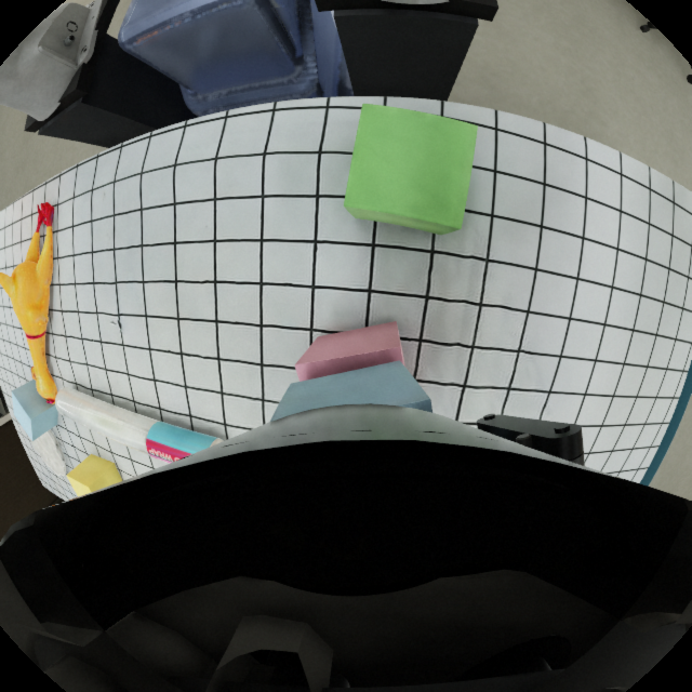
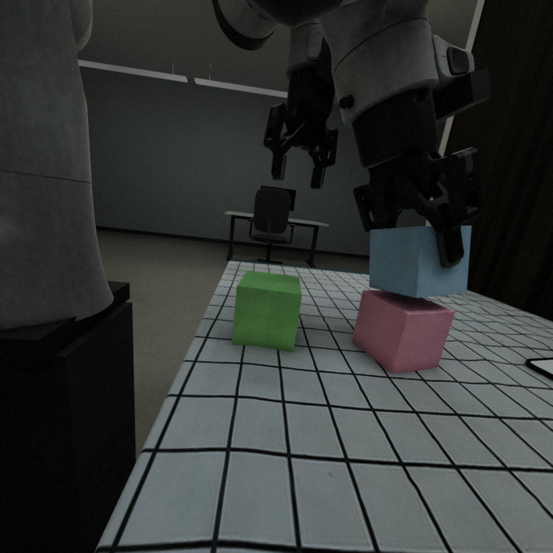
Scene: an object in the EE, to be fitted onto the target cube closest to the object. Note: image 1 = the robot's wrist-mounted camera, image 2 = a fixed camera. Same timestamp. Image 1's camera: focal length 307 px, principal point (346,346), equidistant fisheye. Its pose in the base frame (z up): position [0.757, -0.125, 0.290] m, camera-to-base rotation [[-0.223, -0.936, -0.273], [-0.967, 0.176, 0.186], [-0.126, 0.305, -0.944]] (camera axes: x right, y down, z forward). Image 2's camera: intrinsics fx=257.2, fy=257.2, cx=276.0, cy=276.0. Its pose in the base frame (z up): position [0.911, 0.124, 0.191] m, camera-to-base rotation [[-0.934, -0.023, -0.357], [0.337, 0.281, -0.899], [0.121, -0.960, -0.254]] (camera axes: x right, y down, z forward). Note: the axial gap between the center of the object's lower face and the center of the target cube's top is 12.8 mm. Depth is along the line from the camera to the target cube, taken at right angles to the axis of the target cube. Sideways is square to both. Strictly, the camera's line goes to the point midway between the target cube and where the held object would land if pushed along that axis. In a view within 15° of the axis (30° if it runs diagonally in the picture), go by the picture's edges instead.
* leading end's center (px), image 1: (355,422)
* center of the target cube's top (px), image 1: (357,403)
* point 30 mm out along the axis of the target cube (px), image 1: (352,427)
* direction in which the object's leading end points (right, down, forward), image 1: [-0.01, -0.18, 0.98]
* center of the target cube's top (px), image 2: (406,300)
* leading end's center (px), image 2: (414,290)
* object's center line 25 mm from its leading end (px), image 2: (415,268)
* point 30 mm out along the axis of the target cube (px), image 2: (412,275)
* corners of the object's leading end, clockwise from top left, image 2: (368,287), (413,282), (467,292), (416,299)
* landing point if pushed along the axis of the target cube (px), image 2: (411,300)
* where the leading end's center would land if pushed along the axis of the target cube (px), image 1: (357,413)
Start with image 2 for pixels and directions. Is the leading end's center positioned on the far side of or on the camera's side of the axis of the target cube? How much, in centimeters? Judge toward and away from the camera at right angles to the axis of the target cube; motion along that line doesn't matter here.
0.48 cm to the far side
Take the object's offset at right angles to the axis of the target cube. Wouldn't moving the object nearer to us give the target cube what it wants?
Yes
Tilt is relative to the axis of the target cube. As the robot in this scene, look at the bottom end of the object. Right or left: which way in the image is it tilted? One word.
right
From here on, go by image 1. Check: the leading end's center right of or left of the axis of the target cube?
right
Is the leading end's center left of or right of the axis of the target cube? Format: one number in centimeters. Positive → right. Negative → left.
+0.16
